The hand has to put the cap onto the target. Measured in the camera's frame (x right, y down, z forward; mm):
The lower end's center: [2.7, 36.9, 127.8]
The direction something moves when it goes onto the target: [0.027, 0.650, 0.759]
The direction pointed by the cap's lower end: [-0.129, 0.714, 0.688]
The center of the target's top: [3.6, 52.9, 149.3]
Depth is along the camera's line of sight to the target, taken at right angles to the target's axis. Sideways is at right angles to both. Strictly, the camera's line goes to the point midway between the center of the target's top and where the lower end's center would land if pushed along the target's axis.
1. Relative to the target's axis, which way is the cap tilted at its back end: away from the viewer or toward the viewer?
Away

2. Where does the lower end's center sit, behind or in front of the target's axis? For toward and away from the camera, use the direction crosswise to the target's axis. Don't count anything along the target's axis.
In front

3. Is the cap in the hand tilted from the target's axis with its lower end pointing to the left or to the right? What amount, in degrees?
9° left
